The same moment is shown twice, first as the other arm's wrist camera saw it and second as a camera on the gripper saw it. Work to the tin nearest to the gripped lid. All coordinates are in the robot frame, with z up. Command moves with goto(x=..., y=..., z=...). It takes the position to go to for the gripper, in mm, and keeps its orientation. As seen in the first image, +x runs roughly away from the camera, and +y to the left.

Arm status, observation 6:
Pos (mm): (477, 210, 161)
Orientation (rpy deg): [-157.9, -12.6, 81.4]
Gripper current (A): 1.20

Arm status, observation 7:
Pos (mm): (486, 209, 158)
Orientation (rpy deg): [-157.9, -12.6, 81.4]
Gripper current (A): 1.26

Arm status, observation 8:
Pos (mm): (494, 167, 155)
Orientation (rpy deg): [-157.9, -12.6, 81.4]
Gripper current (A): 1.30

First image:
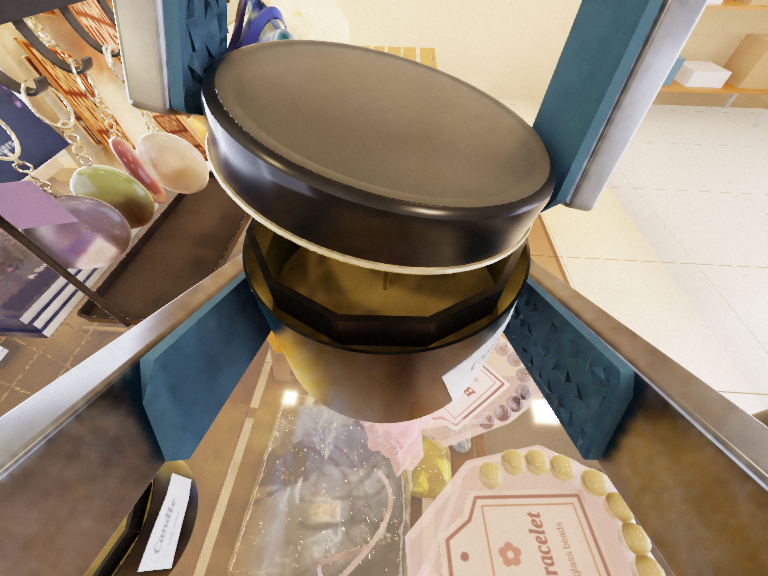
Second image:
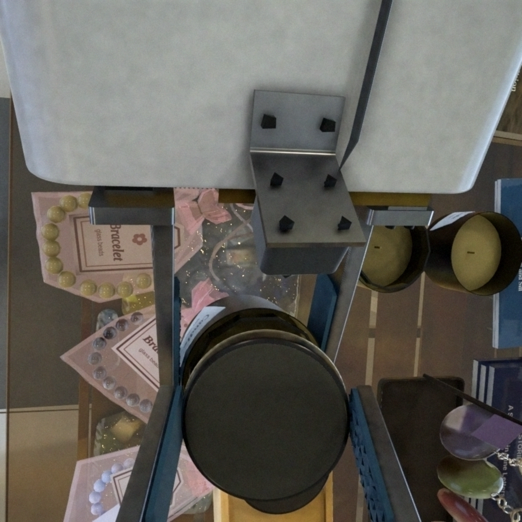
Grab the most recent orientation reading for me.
[-157.9, -12.6, 81.4]
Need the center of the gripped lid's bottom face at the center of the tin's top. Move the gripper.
goto(x=486, y=168, z=146)
